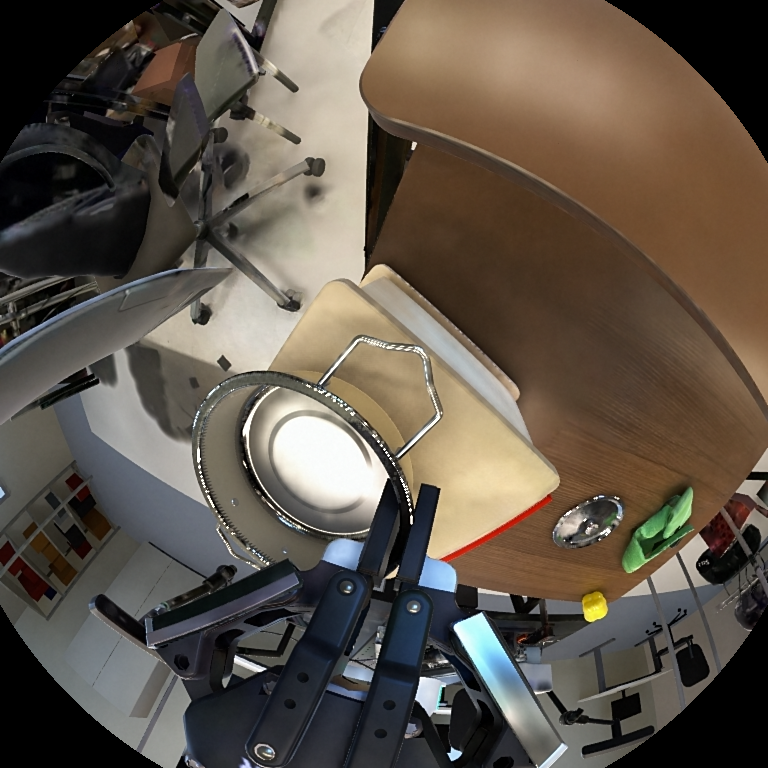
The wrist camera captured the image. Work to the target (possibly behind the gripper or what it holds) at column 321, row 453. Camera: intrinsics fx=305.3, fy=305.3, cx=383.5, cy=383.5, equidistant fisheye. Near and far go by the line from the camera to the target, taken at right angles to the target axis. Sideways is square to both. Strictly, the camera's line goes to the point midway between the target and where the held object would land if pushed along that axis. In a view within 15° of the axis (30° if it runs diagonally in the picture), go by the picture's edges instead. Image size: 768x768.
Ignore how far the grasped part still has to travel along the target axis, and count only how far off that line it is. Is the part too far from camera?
No
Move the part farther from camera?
Yes
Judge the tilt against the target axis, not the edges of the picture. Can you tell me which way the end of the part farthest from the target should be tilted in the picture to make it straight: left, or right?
Right
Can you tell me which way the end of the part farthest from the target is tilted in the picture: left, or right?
Left
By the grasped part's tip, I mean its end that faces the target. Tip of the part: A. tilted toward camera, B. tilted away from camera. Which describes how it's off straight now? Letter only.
B
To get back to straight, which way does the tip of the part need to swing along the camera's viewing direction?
Toward the camera
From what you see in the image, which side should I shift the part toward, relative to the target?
The left
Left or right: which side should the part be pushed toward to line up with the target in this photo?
left
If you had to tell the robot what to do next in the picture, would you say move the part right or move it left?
I'd say move it left.
